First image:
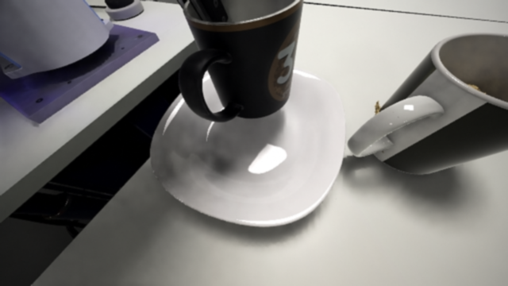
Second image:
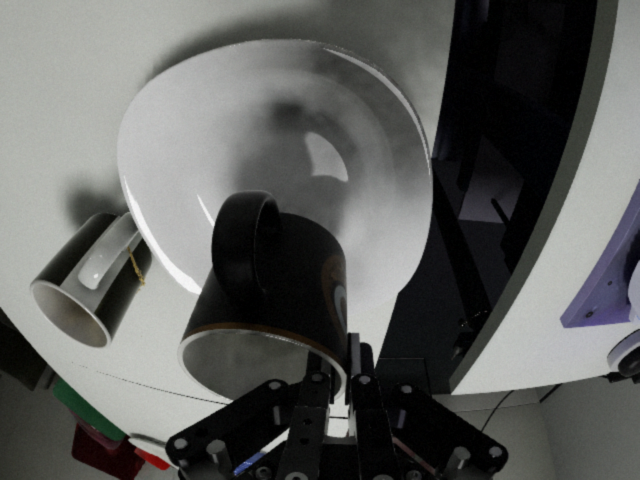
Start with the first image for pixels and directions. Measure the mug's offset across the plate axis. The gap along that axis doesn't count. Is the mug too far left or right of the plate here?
right
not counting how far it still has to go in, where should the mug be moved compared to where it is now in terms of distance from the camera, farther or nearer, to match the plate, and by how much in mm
nearer, 35 mm
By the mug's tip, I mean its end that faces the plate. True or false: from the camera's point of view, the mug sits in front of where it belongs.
False
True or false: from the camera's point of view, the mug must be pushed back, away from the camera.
False
